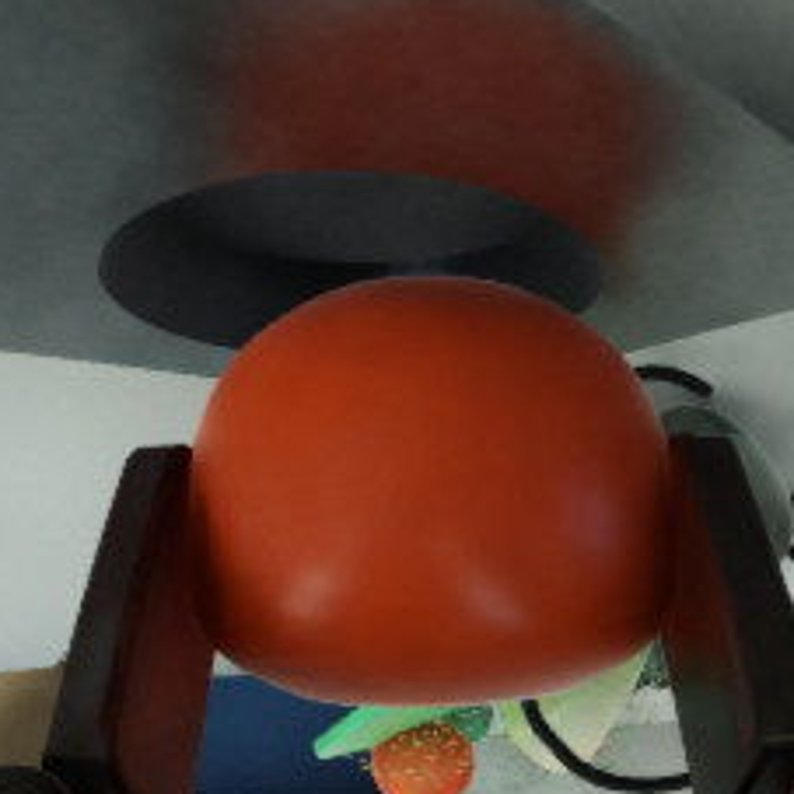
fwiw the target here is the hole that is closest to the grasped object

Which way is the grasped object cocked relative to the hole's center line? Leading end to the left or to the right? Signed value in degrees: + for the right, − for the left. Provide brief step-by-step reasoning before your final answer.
Leading end at [427, 319]
30 mm back along its center line: [430, 570]
If it were straight, that would be at [428, 570]
The difference has a component of 2.2 px to the right
At about 8.67 px/mm, that's 2.2 / 8.67 = 0.3 mm
Its tail end leans asin(0.3 / 30) = 1° that way, so its leading end points to the left
Answer: -1
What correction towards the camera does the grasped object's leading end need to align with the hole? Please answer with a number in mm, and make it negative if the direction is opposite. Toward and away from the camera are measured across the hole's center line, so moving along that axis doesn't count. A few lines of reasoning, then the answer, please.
Leading end at [427, 319], hole at [351, 290]
Gap along the axis ≈ 0.7 mm
Pushed straight in, it lands at [427, 314]
Its miss has a component of 23.2 px further from the camera
Scale that way ≈ 2.94 px/mm
Offset = 23.2 / 2.94 = 7.9 mm
Answer: 7.9
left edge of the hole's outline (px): [110, 297]
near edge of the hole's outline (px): [340, 168]
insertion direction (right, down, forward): [-0.02, -1.00, 0.08]
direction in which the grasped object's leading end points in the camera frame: [-0.03, -1.00, 0.07]
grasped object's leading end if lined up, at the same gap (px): [351, 296]
